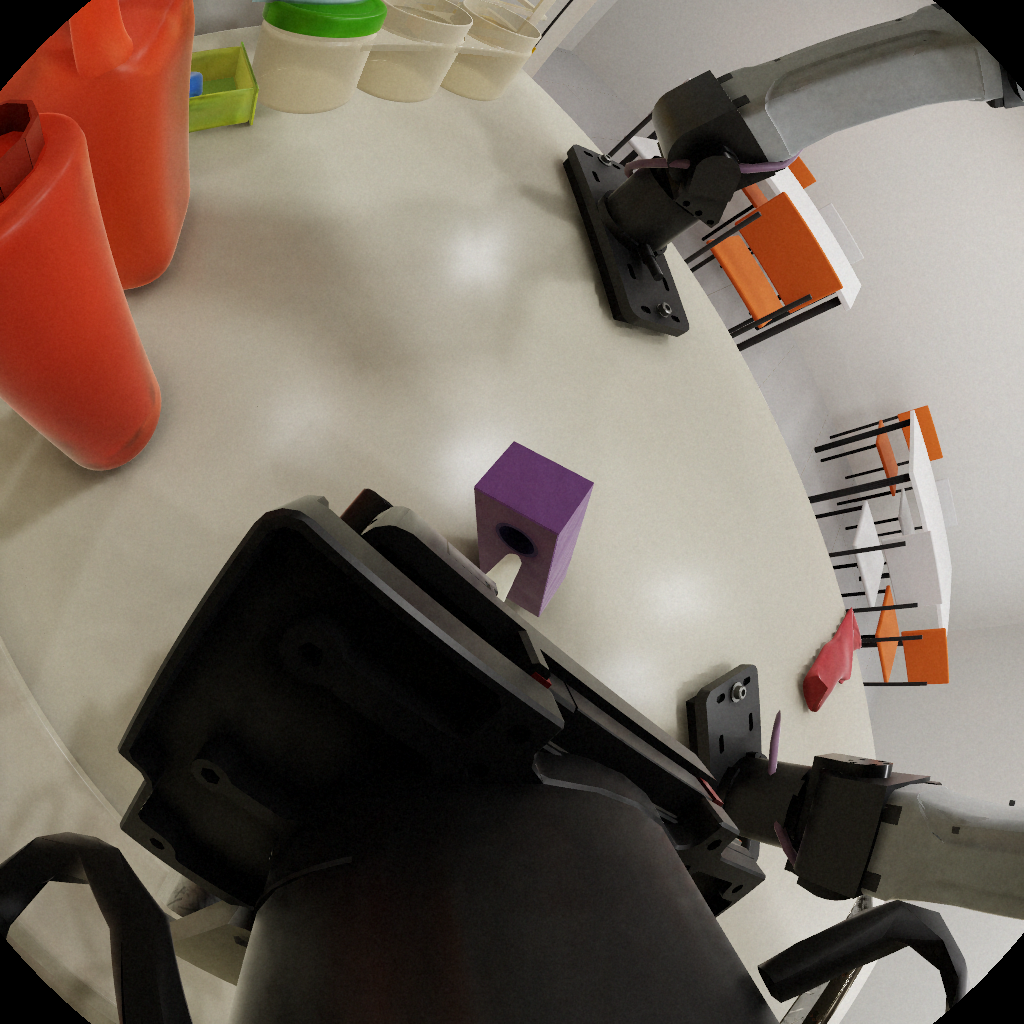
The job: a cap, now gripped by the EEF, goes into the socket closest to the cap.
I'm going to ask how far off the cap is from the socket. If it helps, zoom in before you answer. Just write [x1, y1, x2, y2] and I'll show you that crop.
[460, 500, 560, 600]
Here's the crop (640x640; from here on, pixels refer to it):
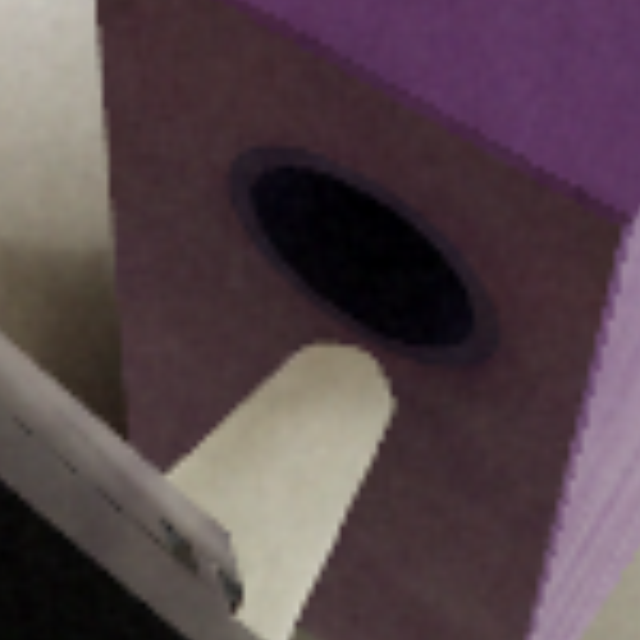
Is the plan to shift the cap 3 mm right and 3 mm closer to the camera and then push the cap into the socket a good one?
Not yet. That move goes the wrong way. Swing the cap's tail end 16.2° farther from the camera, pivoting on its leading end. Move the cap 3 mm left and 3 mm closer to the camera. Then slide it straight in.
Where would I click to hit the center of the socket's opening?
(361, 259)
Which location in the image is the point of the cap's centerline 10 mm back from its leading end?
(275, 479)
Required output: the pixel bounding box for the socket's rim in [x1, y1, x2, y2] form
[251, 166, 474, 348]
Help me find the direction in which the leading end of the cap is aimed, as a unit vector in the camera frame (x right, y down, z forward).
[0.45, -0.56, 0.69]
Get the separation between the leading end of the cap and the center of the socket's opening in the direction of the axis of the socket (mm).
4
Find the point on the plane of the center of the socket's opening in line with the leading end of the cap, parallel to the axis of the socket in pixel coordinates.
(398, 310)
